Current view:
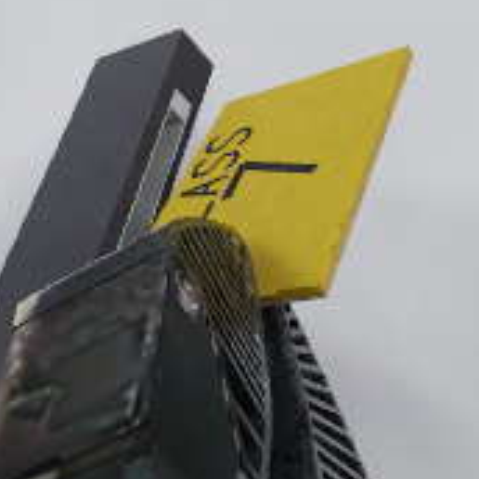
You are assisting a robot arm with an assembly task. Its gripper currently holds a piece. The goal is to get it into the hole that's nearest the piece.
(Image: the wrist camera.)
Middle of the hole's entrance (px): (132, 241)
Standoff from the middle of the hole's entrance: 11 mm

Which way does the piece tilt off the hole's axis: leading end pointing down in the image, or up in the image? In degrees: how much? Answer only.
Down, 1°

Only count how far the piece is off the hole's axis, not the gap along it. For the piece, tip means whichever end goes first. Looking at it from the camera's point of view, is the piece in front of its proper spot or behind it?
behind
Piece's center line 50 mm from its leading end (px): (374, 152)
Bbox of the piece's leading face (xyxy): [95, 101, 232, 333]
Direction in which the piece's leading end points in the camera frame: [-0.78, 0.27, 0.57]
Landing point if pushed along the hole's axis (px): (136, 211)
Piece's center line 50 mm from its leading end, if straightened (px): (374, 156)
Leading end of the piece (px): (172, 202)
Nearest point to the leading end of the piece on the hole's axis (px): (168, 233)

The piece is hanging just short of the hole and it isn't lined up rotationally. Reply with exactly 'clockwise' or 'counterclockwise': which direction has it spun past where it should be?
clockwise

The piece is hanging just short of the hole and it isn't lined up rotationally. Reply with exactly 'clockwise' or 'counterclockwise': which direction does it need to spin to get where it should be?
counterclockwise
